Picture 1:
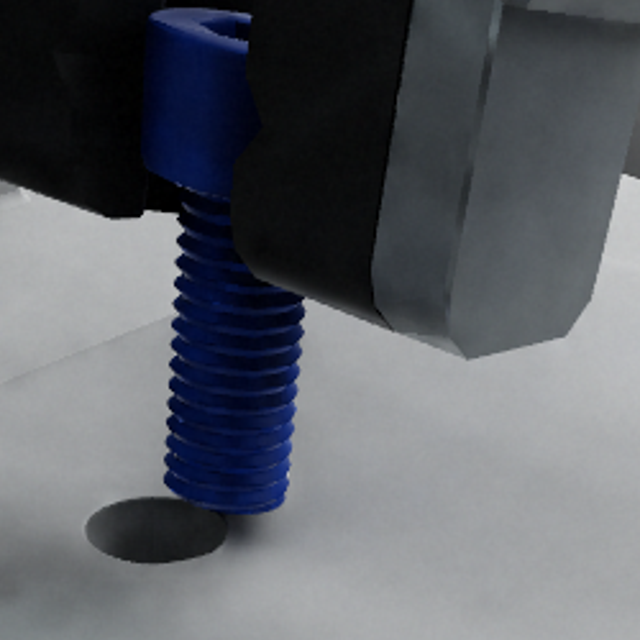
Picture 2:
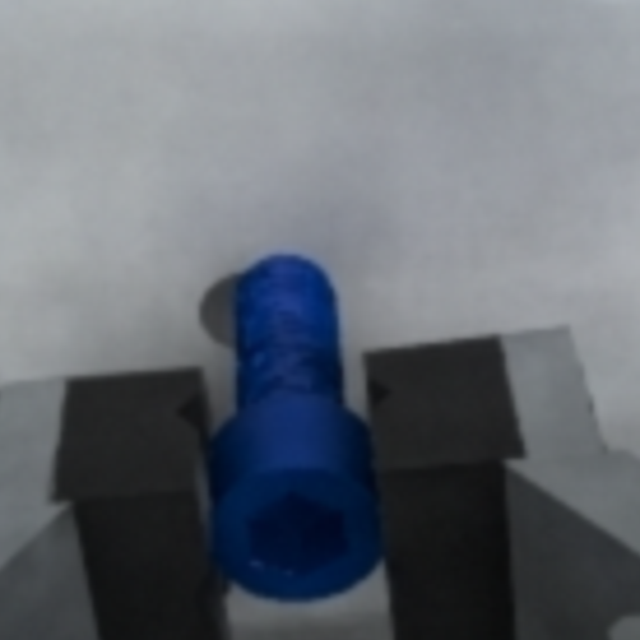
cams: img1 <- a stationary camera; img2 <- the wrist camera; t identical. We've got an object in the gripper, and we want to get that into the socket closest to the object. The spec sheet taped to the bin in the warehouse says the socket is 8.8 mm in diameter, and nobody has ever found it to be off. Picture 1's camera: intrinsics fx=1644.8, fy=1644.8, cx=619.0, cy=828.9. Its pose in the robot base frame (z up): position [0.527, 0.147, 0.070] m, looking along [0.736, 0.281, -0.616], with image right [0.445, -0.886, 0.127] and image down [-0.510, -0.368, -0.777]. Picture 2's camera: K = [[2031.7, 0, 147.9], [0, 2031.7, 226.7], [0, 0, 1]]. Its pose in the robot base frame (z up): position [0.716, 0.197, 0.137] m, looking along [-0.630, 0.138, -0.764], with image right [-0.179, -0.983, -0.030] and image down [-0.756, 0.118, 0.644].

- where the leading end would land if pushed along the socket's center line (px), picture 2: [284, 277]

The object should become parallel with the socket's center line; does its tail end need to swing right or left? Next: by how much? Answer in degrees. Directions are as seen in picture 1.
left, 5.2 deg

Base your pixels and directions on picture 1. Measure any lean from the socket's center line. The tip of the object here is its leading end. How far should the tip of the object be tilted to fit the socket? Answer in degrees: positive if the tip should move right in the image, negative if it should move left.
+5.2°

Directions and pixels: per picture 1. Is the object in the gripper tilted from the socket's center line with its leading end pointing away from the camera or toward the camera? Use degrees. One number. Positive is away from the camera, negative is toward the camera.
-4.1

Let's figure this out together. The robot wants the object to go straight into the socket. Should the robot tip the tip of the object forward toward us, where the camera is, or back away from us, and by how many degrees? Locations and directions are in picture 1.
Back away from us, 4.1 degrees.
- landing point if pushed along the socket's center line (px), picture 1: [226, 521]
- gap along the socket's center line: 2.3 mm

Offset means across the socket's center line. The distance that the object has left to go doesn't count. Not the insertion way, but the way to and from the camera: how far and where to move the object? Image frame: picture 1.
0.9 mm closer to the camera
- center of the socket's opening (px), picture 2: [254, 314]
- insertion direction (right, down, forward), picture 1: [-0.13, 0.78, 0.62]
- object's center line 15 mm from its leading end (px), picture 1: [243, 265]

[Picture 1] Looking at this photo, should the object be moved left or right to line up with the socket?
It should be moved left.
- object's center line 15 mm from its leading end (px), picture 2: [291, 415]
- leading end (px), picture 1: [225, 491]
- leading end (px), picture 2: [284, 296]
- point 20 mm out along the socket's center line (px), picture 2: [257, 496]
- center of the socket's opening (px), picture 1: [156, 528]
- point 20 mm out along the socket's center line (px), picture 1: [140, 226]
